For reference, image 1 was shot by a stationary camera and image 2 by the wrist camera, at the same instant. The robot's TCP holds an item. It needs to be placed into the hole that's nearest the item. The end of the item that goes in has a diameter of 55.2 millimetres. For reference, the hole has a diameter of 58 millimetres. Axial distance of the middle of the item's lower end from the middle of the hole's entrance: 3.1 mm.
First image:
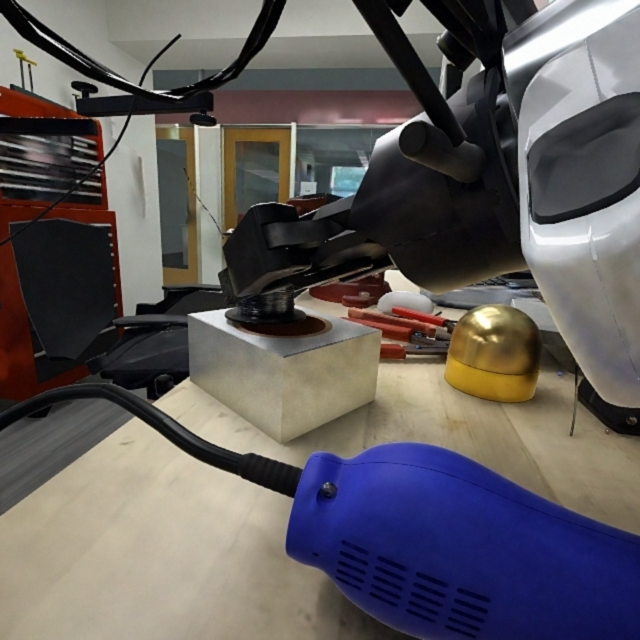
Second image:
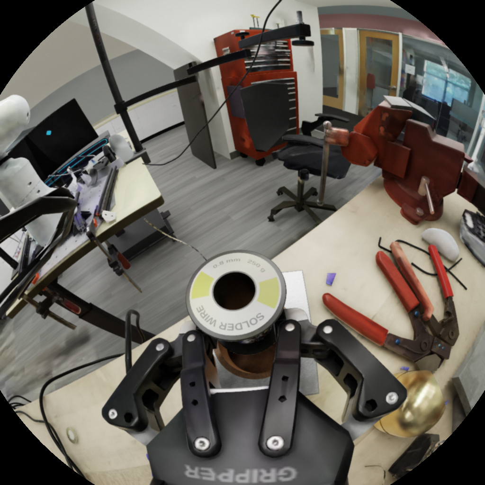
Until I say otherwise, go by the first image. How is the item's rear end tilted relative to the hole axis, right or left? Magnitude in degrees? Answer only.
Left, 1 deg
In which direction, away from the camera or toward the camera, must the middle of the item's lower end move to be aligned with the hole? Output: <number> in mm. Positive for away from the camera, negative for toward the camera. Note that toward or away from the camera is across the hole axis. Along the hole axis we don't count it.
-7
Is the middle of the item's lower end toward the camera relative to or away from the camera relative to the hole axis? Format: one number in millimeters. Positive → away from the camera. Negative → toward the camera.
7
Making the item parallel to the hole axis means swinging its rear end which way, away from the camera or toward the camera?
Toward
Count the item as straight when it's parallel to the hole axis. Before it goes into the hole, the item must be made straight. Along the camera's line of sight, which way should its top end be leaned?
Toward the camera
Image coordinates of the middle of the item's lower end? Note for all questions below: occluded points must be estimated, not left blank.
(265, 315)
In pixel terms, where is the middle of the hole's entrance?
(283, 323)
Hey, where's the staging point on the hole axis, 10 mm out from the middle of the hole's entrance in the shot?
(283, 308)
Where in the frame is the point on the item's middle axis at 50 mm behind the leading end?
(266, 241)
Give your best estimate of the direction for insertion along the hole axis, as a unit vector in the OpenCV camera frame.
[-0.06, 0.96, 0.26]
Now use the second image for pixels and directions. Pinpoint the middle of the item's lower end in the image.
(247, 320)
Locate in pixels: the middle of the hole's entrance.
(254, 336)
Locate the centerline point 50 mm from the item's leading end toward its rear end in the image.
(237, 294)
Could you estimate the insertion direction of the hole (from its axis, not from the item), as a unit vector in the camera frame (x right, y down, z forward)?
[0.15, 0.62, 0.77]
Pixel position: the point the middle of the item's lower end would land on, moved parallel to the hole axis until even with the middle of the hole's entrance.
(248, 321)
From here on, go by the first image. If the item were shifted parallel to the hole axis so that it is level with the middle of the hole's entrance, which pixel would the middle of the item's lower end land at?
(265, 320)
